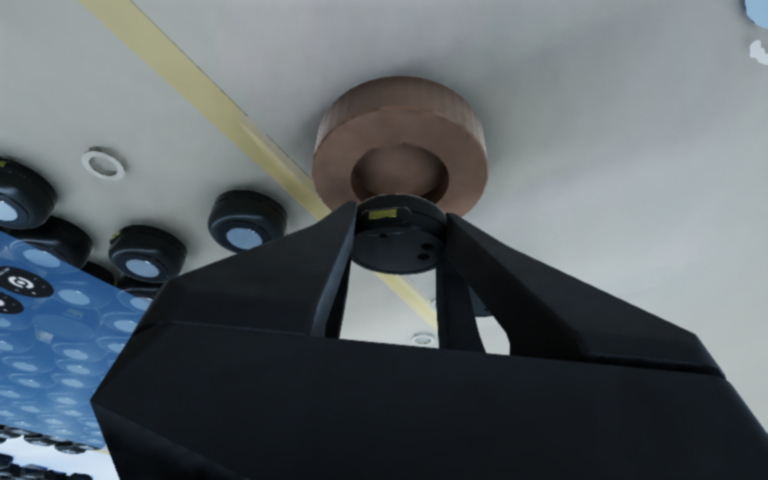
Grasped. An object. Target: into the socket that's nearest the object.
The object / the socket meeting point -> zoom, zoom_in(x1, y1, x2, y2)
zoom_in(270, 90, 480, 300)
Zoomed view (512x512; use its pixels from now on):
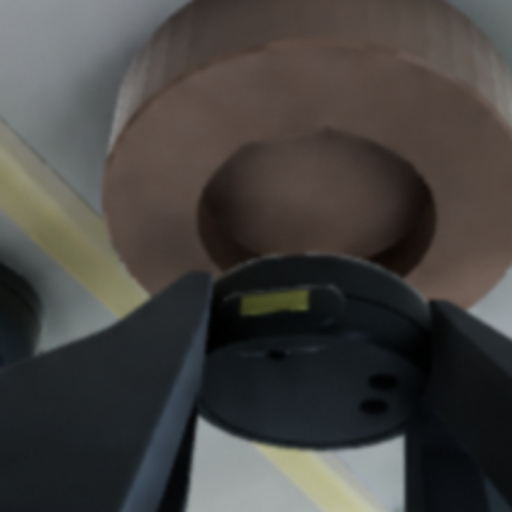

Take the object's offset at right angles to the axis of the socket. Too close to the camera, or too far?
Too close.

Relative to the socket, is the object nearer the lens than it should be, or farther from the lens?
Nearer

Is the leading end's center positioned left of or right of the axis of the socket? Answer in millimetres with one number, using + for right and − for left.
-0.1

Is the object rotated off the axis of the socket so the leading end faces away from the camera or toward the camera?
Toward

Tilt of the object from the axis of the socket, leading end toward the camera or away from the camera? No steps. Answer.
Toward

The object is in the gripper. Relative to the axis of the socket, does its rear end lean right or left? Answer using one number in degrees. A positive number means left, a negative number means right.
2

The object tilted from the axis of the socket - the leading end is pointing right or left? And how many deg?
2° right
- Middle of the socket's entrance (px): [315, 223]
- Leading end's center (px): [313, 304]
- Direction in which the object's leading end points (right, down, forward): [0.06, -0.87, 0.48]
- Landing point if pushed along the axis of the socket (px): [315, 211]
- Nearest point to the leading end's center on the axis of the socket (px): [314, 317]
